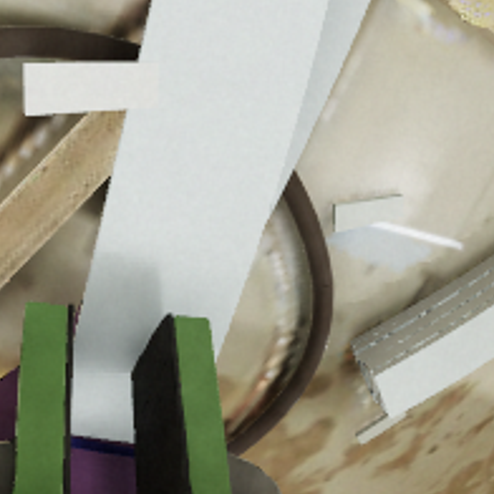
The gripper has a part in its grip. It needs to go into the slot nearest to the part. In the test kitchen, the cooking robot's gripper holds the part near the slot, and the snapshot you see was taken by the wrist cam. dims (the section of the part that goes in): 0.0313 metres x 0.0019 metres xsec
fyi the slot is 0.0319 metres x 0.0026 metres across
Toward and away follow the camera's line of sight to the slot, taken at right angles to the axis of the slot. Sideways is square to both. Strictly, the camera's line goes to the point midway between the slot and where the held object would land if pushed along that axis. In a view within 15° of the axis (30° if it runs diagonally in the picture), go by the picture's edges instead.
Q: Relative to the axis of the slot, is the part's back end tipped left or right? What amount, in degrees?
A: 12° left

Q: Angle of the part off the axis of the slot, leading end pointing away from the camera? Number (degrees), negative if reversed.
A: -6

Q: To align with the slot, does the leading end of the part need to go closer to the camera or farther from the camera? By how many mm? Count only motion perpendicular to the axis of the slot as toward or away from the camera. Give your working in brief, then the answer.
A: Leading end at (117, 440), slot at (114, 449)
Gap along the axis ≈ 1.8 mm
Pushed straight in, it lands at (115, 444)
Its miss has a component of 5.2 px farther from the camera
Scale that way ≈ 3.04 px/mm
Offset = 5.2 / 3.04 = 1.7 mm
Final answer: 1.7 mm closer
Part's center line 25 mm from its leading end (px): (143, 354)
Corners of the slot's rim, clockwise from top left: (48, 433), (174, 454), (176, 462), (48, 442)
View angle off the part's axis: 51°
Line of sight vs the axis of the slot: 42°
